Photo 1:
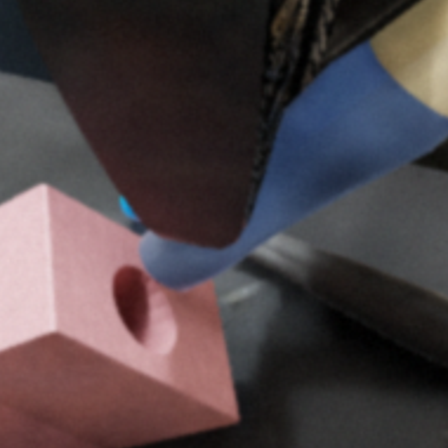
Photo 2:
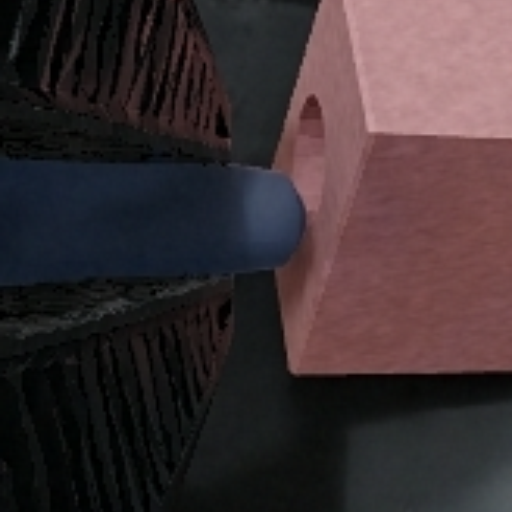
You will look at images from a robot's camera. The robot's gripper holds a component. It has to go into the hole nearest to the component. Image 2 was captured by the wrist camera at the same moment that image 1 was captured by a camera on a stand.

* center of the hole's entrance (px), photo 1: (144, 308)
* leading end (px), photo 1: (155, 270)
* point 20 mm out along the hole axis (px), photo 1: (274, 262)
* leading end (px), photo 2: (297, 219)
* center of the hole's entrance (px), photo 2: (309, 160)
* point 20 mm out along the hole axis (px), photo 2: (89, 153)
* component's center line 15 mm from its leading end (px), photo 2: (141, 219)
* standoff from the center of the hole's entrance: 2 mm
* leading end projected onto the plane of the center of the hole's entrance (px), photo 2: (314, 220)
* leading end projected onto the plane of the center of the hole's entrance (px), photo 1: (146, 273)
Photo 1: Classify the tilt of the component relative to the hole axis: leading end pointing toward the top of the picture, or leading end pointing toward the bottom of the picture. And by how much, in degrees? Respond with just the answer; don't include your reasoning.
12 deg down
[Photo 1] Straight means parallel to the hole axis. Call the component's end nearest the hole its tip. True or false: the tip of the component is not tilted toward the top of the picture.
True
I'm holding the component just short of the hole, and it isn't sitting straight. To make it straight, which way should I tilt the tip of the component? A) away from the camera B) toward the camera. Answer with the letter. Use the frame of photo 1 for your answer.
B
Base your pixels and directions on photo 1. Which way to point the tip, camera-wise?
Toward the camera.
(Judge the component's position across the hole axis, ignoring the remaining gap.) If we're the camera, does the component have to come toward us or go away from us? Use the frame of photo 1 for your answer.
toward us
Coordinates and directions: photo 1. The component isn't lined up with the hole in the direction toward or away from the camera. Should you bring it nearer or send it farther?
Nearer
